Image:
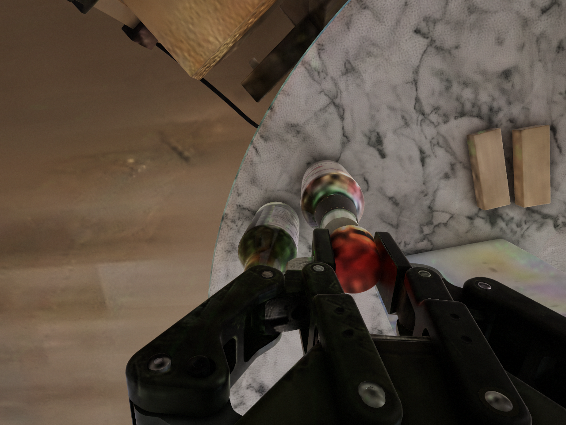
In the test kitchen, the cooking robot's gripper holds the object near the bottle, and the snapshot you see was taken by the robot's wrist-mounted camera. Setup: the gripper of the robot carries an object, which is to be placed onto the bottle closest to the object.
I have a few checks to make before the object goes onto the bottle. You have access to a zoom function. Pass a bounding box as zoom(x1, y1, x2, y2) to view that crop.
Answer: zoom(280, 200, 380, 300)
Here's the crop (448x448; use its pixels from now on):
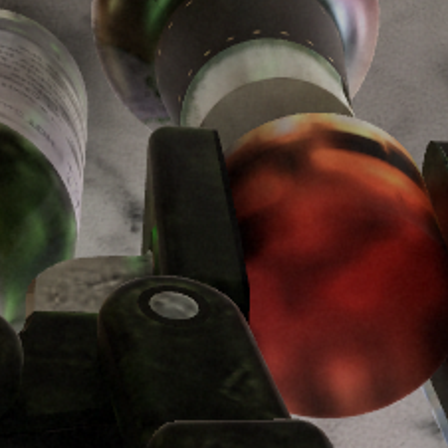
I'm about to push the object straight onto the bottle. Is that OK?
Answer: No. Swing the object's tail end 10° toward the camera, pivoting on its leading end. Move the object 1.7 mm left. Then guide it straight on.
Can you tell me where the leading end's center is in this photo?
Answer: (311, 213)
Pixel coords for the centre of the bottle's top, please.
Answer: (278, 161)
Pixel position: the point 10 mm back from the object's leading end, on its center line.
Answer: (324, 262)
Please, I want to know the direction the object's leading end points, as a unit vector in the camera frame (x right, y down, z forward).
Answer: [0.04, -0.41, 0.91]
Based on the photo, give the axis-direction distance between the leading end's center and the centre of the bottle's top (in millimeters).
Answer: 20.0
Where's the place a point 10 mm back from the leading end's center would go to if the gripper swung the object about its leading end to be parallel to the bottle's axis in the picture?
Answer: (322, 247)
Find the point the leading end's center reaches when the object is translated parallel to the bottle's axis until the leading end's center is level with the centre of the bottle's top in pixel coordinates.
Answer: (291, 156)
